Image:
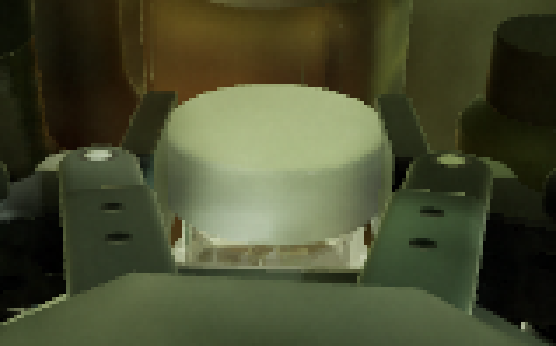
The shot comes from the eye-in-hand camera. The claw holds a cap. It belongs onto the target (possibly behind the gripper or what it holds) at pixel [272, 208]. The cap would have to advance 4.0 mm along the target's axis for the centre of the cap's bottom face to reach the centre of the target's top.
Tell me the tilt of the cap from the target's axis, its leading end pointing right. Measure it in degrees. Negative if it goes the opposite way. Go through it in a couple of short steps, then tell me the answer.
Leading end at (273, 191)
10 mm back along its center line: (275, 141)
If it were straight, that would be at (274, 143)
The difference has a component of 0.2 px right
At about 5.56 px/mm, that's 0.2 / 5.56 = 0.0 mm
Its back end leans asin(0.0 / 10) = 0° that way
So: 0
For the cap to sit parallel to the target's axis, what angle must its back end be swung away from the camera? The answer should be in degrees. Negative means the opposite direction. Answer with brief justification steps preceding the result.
Leading end at (273, 191)
10 mm back along its center line: (275, 141)
If it were straight, that would be at (274, 143)
The difference has a component of 2.1 px farther from the camera
At about 2.68 px/mm, that's 2.1 / 2.68 = 0.8 mm
Its back end leans asin(0.8 / 10) = 5° that way, so its leading end points closer to the camera
So: -5
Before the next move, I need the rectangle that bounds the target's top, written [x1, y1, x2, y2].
[181, 163, 363, 262]
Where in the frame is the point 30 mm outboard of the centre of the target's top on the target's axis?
(275, 60)
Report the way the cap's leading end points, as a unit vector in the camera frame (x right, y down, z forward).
[0.00, 0.88, 0.48]
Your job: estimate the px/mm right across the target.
5.3
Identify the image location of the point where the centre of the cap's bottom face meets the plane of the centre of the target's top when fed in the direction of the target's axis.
(273, 209)
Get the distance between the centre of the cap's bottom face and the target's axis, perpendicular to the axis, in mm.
0.3 mm
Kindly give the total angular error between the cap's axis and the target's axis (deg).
5°
